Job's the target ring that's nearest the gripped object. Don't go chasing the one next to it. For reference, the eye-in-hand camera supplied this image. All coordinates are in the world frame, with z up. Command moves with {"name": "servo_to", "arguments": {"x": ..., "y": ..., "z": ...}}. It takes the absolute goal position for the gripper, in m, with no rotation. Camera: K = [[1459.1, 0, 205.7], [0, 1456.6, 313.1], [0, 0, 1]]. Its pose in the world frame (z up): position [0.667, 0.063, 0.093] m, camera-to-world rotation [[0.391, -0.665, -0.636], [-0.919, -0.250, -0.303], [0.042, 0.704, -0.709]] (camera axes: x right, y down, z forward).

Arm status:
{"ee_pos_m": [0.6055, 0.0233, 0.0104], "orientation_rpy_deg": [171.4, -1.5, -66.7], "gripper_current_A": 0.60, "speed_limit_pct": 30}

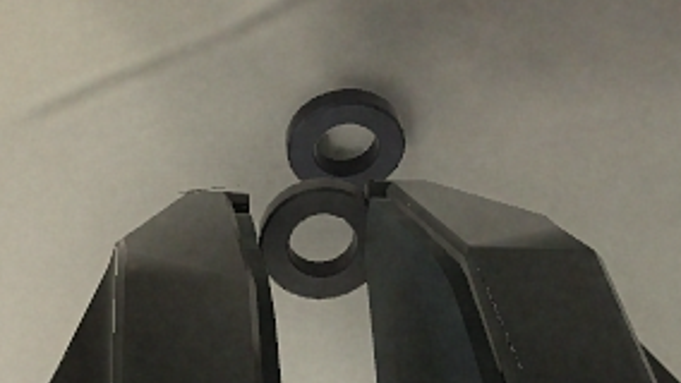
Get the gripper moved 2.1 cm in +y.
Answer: {"name": "servo_to", "arguments": {"x": 0.6055, "y": 0.0443, "z": 0.0104}}

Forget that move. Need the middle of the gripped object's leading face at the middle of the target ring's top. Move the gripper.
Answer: {"name": "servo_to", "arguments": {"x": 0.6072, "y": 0.0208, "z": 0.0014}}
